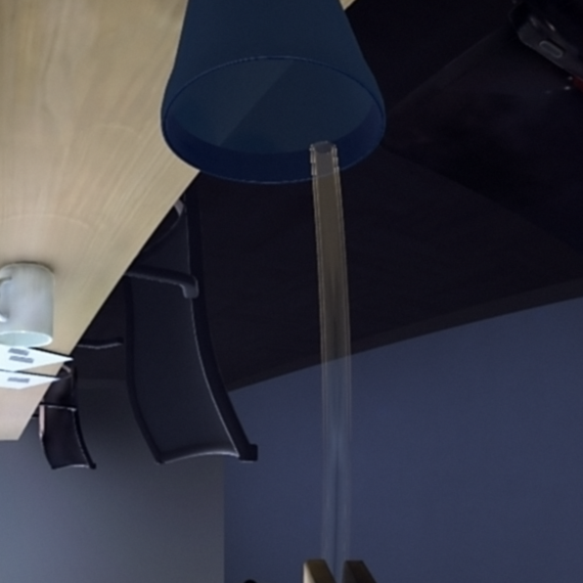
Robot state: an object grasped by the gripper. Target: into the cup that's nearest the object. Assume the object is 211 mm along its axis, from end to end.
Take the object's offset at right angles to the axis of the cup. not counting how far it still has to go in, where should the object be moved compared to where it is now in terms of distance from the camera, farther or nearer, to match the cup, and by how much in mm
farther, 1.2 mm
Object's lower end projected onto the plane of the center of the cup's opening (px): (320, 126)
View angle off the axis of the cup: 53 deg
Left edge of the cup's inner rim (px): (168, 141)
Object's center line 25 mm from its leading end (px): (328, 203)

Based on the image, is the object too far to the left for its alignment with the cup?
No

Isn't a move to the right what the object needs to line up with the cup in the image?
No
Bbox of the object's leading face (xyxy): [310, 140, 335, 154]
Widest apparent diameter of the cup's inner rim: 216 px
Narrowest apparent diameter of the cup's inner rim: 122 px

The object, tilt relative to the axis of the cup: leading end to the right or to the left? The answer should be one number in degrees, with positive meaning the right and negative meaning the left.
1
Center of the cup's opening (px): (273, 130)
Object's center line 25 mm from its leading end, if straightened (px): (328, 203)
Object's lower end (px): (323, 147)
